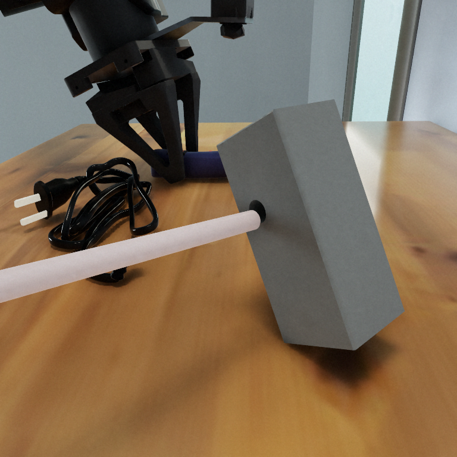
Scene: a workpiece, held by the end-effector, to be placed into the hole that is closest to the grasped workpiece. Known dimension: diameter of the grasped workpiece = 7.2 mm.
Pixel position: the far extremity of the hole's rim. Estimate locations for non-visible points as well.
[250, 214]

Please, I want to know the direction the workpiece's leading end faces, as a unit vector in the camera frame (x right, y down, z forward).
[0.73, -0.19, 0.66]

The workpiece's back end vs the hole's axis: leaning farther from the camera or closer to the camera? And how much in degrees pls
closer, 6°

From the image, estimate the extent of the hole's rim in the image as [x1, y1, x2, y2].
[249, 200, 265, 223]

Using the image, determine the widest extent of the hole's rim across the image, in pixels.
24 px

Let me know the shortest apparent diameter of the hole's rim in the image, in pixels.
16 px

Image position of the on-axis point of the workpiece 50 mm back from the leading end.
[132, 251]

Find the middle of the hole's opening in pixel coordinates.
[257, 211]

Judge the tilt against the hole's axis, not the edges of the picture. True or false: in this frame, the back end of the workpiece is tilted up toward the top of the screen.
True

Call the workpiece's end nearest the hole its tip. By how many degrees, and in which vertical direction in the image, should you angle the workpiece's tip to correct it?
4° up

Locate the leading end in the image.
[253, 219]

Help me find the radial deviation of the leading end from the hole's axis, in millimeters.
2 mm

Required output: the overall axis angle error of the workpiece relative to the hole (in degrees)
7°
